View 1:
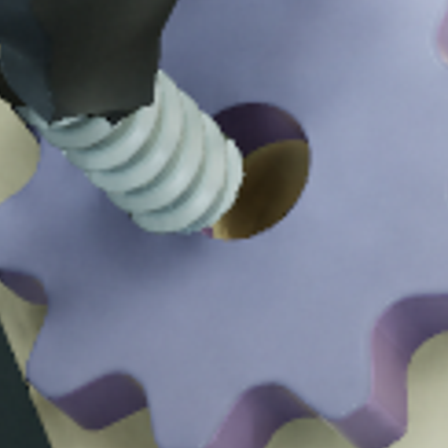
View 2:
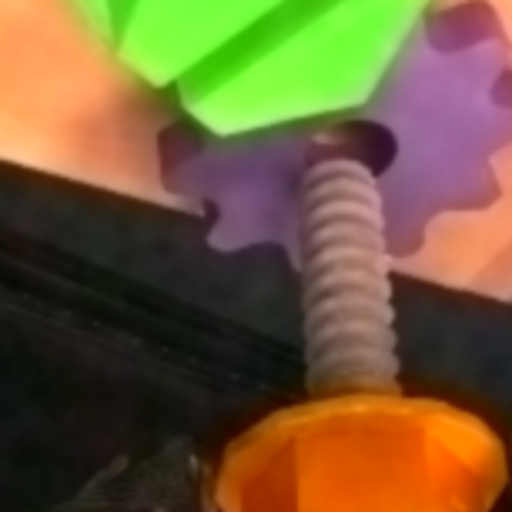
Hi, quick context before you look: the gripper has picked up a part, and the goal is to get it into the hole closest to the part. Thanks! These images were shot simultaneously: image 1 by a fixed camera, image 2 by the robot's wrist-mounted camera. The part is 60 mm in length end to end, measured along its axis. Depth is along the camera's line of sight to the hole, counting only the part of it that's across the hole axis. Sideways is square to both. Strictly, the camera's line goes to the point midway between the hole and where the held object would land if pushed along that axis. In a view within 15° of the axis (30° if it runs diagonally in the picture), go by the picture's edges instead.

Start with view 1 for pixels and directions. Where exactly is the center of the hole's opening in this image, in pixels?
[241, 170]
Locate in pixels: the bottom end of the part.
[191, 182]
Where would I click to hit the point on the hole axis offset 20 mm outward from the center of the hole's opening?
[148, 80]
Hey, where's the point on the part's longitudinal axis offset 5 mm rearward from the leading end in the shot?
[164, 157]
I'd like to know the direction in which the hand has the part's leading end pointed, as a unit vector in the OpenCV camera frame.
[0.49, 0.49, 0.72]
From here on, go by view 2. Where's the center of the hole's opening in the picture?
[351, 154]
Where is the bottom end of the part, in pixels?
[335, 182]
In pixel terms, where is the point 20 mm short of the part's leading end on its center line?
[343, 292]
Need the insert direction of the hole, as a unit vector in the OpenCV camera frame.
[-0.15, -0.75, 0.65]
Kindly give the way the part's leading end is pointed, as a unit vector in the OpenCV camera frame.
[-0.04, -0.73, 0.68]
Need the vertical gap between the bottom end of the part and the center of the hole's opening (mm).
2.0
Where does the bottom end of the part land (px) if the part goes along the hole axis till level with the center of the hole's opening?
[333, 173]
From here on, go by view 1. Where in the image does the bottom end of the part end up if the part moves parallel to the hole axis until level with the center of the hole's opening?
[200, 191]
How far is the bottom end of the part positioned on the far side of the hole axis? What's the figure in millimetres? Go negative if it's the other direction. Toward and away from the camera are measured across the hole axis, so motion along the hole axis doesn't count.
1.7
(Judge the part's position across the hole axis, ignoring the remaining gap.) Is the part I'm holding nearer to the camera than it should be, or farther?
It's farther than it should be.
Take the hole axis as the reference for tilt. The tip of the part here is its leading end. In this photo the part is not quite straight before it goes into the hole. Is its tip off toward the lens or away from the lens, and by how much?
Toward the lens, 7°
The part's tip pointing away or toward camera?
toward
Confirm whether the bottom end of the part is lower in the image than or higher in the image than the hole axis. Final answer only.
Lower
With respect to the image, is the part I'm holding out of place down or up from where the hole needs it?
down
